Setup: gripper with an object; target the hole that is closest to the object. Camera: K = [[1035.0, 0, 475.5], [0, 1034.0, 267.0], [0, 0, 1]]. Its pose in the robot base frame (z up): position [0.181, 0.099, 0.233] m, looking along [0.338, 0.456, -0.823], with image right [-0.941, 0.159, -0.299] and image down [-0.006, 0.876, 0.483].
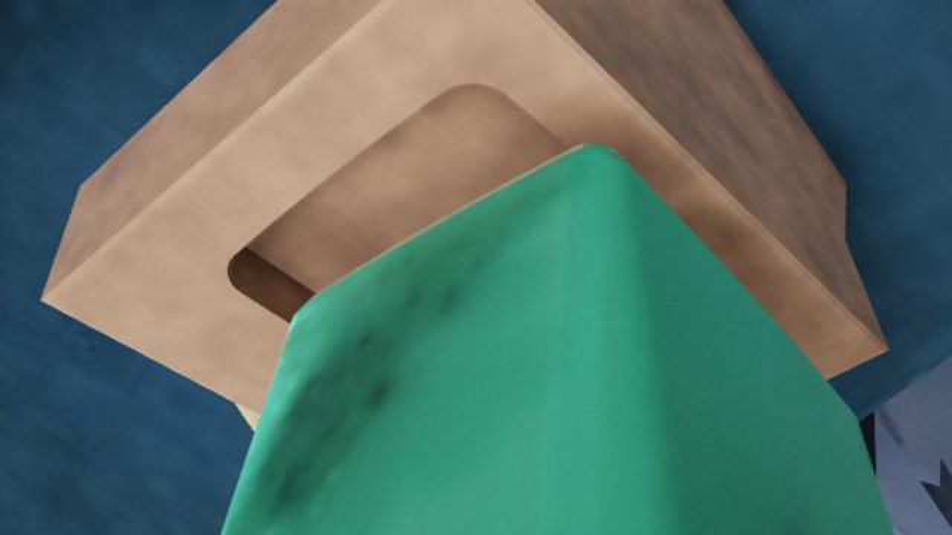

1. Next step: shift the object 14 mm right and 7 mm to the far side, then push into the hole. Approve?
No. That move goes the wrong way. Tilt the object's tail end 5 degrees right, pivoting on its leading end. Twist it 3 degrees counterclockwise, as seen from its tail end. Shift the object 14 mm left and 7 mm to the far side. Then guide it straight in.

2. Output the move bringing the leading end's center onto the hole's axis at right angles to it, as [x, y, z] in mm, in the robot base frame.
[13.9, 5.7, 2.1]

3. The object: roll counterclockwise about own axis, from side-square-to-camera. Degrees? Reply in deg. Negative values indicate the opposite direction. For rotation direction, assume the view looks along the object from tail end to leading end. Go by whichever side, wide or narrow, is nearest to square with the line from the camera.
35

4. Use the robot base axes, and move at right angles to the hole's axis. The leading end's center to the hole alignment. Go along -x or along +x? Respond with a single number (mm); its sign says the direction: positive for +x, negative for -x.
14

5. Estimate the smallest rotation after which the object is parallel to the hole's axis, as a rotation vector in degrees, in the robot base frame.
[-1, -5, 1]

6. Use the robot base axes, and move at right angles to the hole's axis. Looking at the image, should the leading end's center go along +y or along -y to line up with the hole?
+y
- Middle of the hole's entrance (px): (493,297)
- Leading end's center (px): (581,350)
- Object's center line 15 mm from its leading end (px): (582,430)
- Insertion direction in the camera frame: [-0.03, -0.72, 0.69]
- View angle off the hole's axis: 48 degrees
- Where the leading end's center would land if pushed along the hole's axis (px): (570,262)
